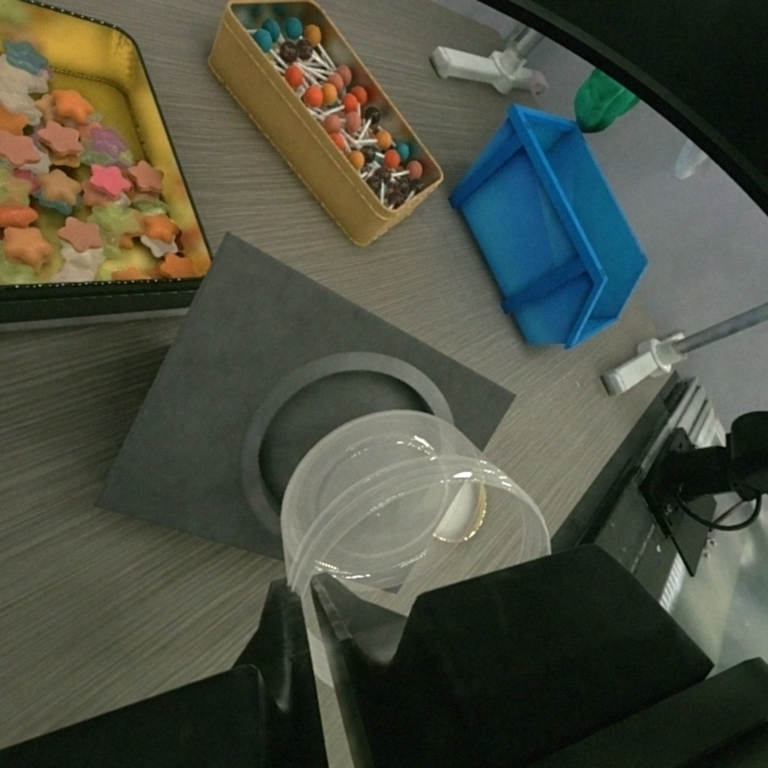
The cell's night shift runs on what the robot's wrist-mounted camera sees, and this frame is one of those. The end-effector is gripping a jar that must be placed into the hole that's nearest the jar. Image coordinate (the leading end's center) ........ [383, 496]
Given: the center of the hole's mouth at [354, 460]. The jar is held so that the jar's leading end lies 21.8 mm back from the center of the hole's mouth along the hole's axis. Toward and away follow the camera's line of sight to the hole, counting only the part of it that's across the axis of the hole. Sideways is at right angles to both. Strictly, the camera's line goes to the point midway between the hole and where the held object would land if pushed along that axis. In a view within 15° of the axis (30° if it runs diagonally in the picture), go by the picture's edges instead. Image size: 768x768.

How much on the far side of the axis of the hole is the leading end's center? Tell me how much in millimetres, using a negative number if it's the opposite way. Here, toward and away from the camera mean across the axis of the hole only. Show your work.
Leading end at [383, 496], hole at [354, 460]
Gap along the axis ≈ 21.8 mm
Pushed straight in, it lands at [370, 472]
Its miss has a component of 17.9 px to the far side
Scale that way ≈ 1.96 px/mm
Offset = 17.9 / 1.96 = 9.1 mm
=> 9.1
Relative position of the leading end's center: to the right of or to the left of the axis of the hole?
Right
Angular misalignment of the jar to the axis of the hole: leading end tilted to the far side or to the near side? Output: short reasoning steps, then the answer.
If it were straight, the jar would be seen about 34° from end-on
It's seen about 39° from end-on
Its rear end leans 39 - 34 = 5° to the far side, so its leading end points to the near side
=> Near side
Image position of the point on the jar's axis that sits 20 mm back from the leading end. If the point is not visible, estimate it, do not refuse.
[399, 528]
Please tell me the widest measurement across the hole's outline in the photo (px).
188
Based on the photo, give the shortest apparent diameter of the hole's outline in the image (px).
165
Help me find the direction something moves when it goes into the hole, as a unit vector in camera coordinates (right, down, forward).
[-0.26, -0.27, 0.93]
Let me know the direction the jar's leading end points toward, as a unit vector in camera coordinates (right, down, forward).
[-0.29, -0.34, 0.89]
